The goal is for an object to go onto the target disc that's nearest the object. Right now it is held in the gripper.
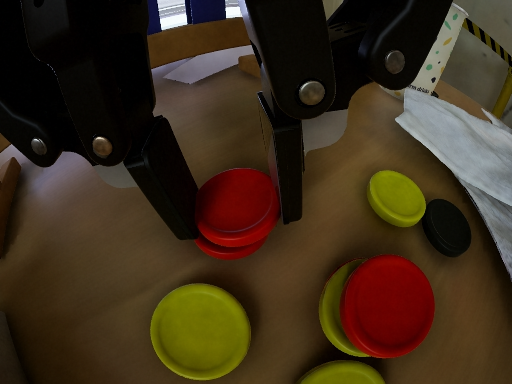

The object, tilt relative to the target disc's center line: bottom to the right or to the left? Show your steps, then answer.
Bottom at x=238, y=208
10 mm back along its center line: x=232, y=190
If it were straight, that would be at x=235, y=190
The difference has a component of 3.6 px to the left
At about 3.05 px/mm, that's 3.6 / 3.05 = 1.2 mm
Its upper end leans asin(1.2 / 10) = 7° that way, so its bottom points to the right
Answer: right
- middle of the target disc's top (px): x=229, y=216
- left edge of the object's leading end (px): x=196, y=218
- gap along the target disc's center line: 4.2 mm
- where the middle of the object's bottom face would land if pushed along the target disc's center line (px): x=238, y=215
